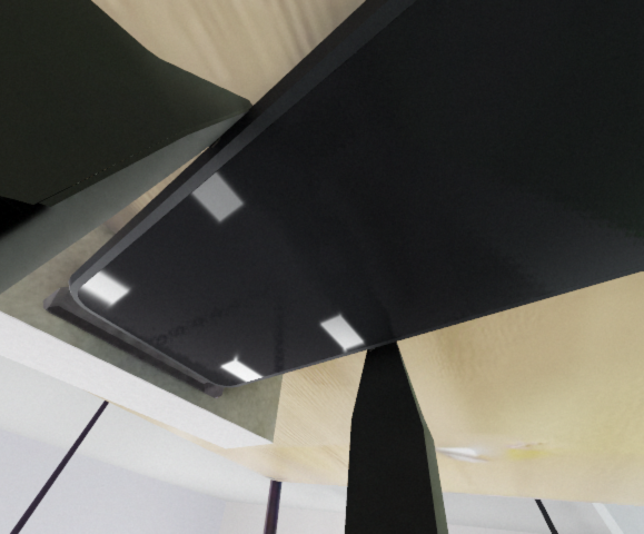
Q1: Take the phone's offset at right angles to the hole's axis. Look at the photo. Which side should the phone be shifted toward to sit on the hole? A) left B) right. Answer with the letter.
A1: A
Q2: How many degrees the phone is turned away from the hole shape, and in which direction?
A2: 1.7° counterclockwise
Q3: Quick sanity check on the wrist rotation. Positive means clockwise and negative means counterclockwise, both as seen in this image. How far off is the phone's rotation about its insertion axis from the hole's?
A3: -1.7°
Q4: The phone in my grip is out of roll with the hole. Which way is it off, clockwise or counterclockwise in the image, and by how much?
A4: Counterclockwise, by 1.7°.
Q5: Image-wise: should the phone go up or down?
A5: Down
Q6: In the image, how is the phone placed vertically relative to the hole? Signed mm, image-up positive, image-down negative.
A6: +2 mm
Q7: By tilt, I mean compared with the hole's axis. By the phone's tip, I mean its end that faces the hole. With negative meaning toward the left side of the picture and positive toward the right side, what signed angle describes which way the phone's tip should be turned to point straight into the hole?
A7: +7.0°
